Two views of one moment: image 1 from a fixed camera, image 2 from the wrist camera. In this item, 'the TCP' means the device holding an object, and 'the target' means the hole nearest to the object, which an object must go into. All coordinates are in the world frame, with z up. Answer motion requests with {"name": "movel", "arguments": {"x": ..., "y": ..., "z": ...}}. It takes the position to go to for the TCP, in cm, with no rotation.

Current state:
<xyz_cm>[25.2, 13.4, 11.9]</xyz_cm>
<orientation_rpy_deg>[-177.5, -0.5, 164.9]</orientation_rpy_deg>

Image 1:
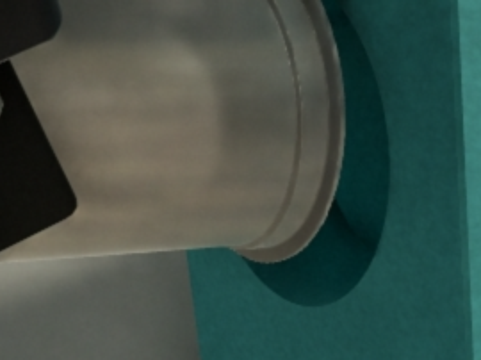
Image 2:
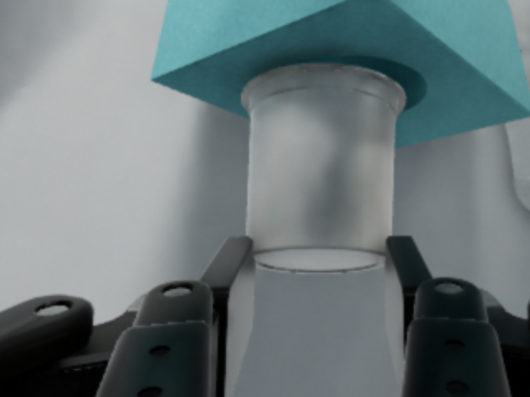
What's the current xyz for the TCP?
[25.2, 13.4, 11.9]

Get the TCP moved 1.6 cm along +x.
{"name": "movel", "arguments": {"x": 26.8, "y": 13.4, "z": 11.9}}
